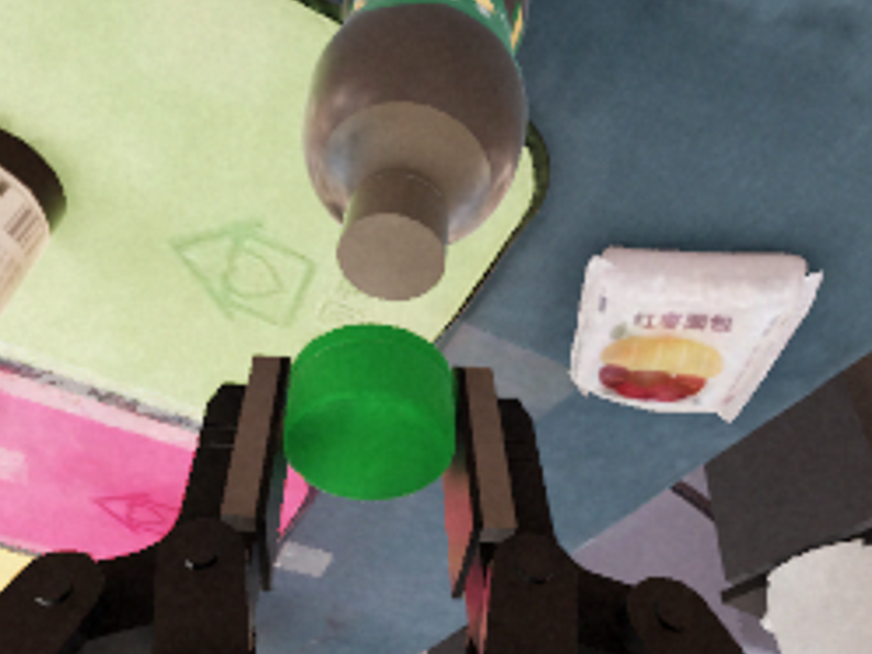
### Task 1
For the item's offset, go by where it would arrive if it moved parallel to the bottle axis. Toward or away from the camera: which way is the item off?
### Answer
Toward the camera

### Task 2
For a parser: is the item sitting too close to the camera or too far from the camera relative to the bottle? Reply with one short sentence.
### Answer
It is too close to the camera.

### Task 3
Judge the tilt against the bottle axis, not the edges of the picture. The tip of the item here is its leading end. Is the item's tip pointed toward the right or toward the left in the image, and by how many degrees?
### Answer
Toward the left, 6°

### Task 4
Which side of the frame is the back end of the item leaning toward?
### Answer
Right

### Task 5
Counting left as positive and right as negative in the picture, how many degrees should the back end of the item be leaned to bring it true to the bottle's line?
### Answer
6°

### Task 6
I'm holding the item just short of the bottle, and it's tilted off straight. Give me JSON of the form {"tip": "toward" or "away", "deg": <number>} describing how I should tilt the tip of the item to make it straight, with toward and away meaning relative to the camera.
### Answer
{"tip": "toward", "deg": 4}
